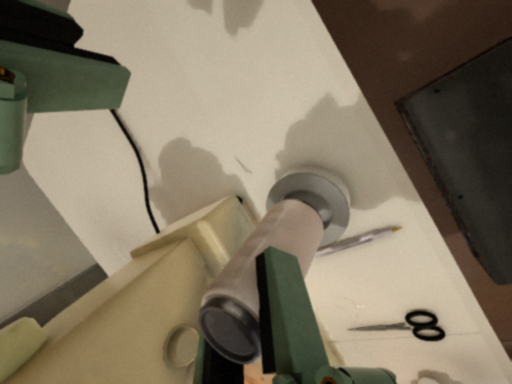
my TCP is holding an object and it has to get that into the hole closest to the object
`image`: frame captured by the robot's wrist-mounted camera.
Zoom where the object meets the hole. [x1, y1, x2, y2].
[150, 94, 440, 384]
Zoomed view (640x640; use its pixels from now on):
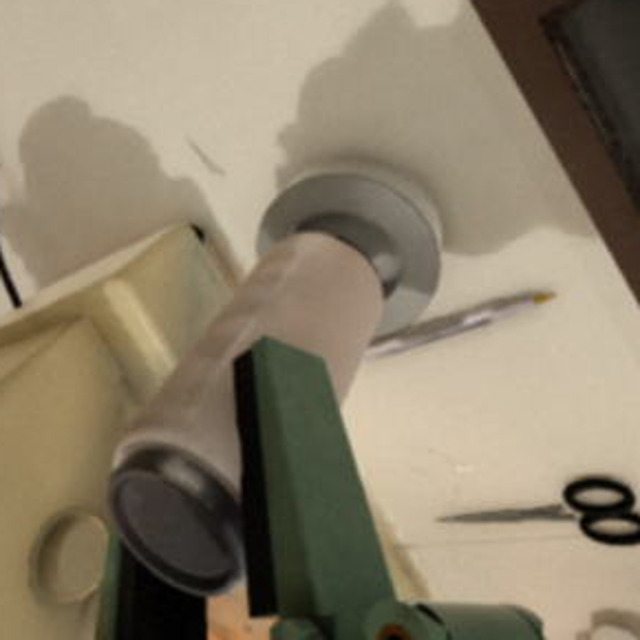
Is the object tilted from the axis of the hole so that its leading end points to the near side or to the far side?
Far side
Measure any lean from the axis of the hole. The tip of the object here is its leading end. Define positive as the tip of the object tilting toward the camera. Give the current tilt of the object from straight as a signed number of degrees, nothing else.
-2.1
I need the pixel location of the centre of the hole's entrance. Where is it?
(341, 261)
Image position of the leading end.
(321, 281)
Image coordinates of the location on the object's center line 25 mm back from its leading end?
(305, 307)
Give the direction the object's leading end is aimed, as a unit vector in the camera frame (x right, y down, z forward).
[0.42, -0.31, 0.85]
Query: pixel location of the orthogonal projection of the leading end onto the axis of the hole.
(330, 285)
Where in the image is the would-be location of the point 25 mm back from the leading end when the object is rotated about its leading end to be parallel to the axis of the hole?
(307, 310)
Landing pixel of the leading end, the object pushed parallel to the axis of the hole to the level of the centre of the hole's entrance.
(333, 258)
